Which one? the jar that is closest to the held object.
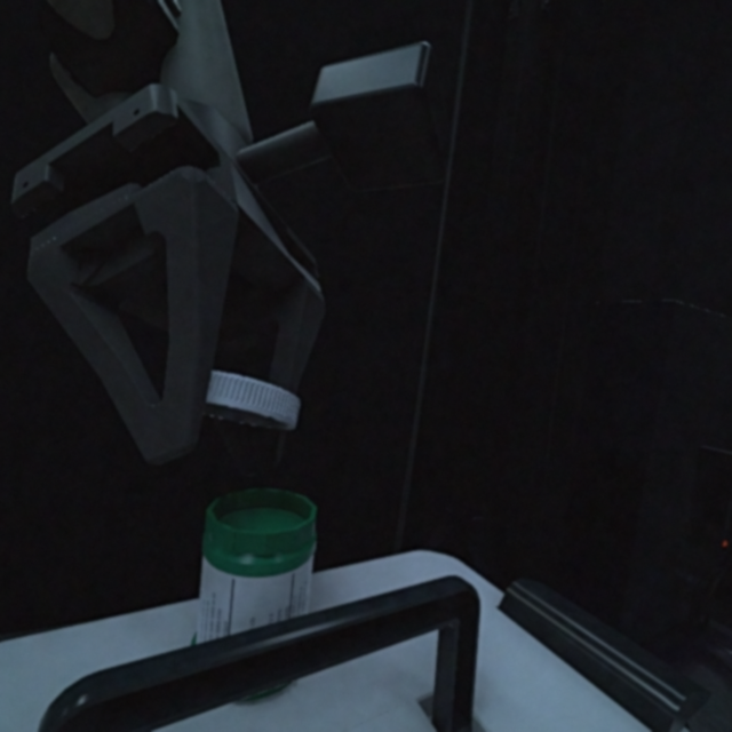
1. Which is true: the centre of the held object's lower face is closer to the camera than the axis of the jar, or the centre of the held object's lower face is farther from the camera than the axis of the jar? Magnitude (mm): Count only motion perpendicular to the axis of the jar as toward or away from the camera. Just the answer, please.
5.0 mm farther
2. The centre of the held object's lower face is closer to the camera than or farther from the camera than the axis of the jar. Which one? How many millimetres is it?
5.0 mm farther
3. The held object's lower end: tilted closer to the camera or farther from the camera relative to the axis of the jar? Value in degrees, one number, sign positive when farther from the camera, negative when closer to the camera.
-19
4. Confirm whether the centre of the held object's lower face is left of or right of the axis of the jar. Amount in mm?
12.2 mm left
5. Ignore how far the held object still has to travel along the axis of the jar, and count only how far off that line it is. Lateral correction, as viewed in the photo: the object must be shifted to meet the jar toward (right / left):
Right
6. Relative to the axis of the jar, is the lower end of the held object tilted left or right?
left
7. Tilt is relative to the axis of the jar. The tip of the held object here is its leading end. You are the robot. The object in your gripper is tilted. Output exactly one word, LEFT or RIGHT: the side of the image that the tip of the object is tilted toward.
LEFT
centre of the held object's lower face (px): [233, 415]
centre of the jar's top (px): [263, 508]
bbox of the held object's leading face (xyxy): [167, 397, 294, 429]
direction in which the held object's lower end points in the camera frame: [-0.18, 0.94, -0.29]
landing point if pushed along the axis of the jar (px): [226, 502]
